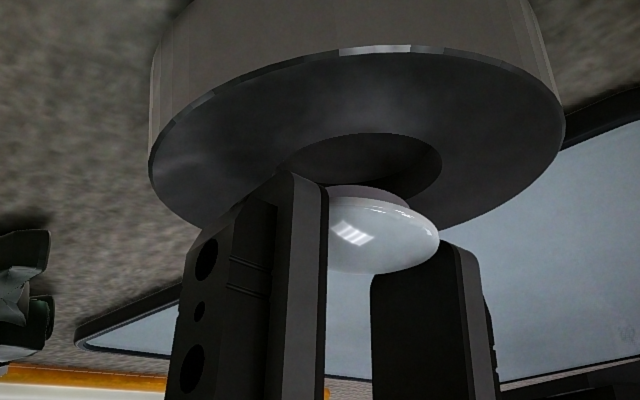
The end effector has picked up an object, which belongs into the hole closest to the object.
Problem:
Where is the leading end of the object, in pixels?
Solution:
(356, 209)
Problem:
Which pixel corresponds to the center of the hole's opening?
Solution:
(356, 177)
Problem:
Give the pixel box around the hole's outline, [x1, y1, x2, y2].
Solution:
[271, 132, 442, 212]
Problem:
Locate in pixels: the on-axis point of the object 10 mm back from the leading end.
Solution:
(352, 261)
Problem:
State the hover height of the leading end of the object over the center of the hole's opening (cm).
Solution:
0.47
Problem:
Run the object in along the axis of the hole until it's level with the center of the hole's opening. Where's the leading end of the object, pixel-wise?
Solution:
(353, 186)
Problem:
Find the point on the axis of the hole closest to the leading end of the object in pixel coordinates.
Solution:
(359, 201)
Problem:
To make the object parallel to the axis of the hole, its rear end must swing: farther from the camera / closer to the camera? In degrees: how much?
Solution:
2° farther
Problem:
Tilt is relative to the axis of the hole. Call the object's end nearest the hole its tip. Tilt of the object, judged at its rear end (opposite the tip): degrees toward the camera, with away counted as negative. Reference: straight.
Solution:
2°
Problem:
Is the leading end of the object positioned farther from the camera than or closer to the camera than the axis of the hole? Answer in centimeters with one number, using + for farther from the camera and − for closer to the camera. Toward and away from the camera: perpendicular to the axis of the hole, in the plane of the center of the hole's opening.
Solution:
0.35
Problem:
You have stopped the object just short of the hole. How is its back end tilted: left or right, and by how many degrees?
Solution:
Left, 10°
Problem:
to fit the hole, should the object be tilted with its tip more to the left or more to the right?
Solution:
left
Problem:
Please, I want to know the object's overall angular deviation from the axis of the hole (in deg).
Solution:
11
